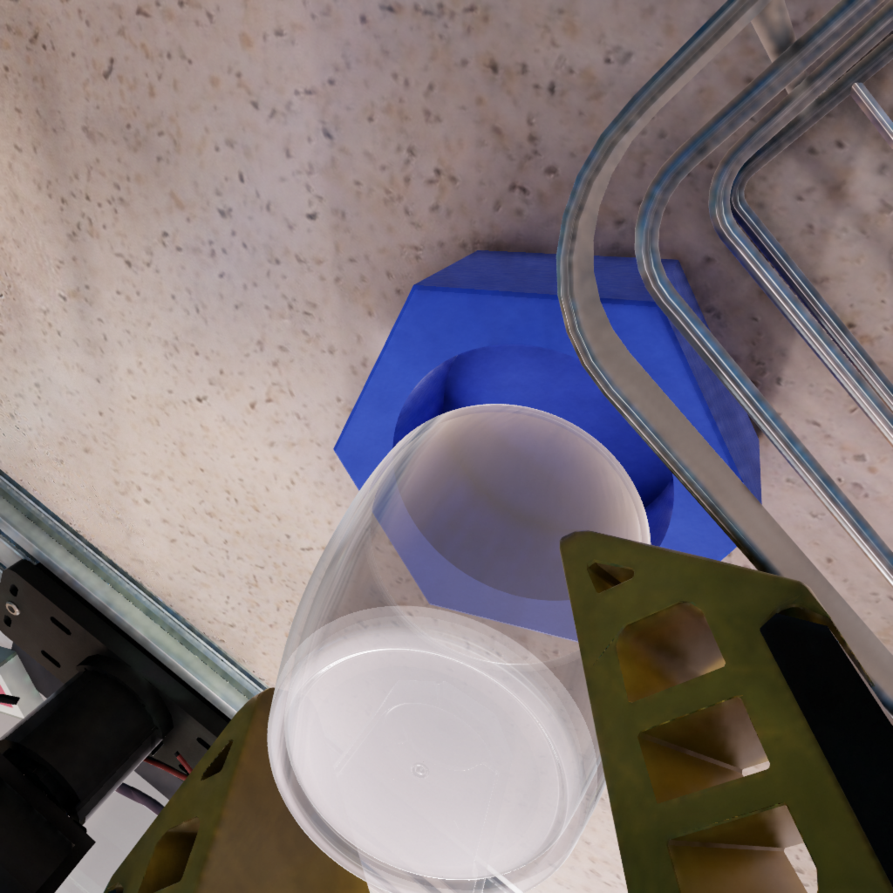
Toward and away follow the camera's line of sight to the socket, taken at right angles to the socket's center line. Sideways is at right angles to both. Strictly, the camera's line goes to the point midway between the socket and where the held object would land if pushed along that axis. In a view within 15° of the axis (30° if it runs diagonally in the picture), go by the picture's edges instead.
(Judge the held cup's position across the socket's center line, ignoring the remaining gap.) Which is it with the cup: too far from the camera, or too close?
Too far from the camera, 11.2 mm.
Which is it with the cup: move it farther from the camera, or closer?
Move it closer to the camera, 11.2 mm.
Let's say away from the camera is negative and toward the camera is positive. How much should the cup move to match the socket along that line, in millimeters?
+11.2 mm
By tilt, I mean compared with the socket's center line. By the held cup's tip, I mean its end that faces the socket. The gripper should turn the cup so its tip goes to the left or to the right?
So the tip goes to the right.
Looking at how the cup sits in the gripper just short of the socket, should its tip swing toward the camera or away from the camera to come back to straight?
Its tip should swing 14° toward the camera.
